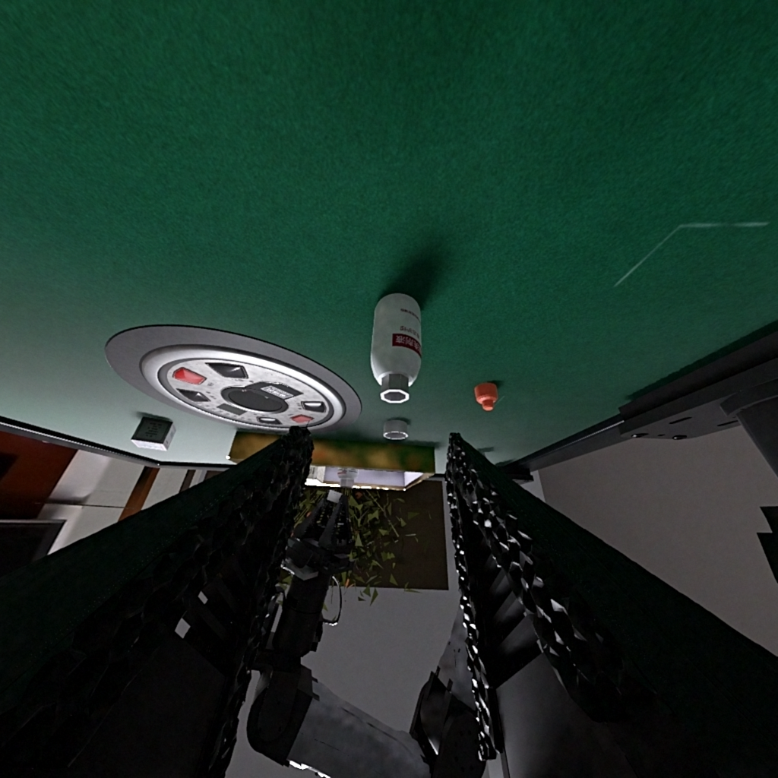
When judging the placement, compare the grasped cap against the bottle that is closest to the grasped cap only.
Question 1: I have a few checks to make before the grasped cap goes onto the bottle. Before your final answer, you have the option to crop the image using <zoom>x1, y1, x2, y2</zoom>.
<zoom>290, 450, 390, 550</zoom>
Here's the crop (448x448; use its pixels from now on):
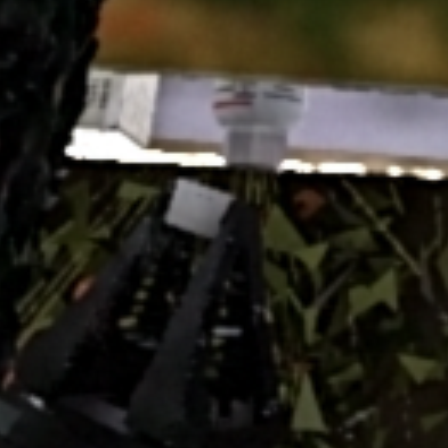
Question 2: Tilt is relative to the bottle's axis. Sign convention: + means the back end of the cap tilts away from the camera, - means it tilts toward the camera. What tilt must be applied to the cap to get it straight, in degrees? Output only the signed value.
-4
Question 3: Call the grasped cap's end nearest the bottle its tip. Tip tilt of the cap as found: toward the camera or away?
As found, the tip is tilted 4° toward the camera.
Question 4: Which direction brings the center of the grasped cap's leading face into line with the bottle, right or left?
right
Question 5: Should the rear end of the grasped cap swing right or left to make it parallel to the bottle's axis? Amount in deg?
14° right
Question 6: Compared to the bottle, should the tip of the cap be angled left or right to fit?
Left.
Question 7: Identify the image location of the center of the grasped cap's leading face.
[217, 191]
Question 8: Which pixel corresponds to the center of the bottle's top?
[252, 166]
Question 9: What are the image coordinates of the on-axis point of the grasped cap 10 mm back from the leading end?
[207, 218]
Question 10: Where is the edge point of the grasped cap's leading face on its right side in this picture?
[254, 204]
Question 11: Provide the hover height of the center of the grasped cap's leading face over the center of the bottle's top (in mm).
9
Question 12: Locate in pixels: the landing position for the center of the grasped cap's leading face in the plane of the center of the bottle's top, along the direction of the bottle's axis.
[220, 167]
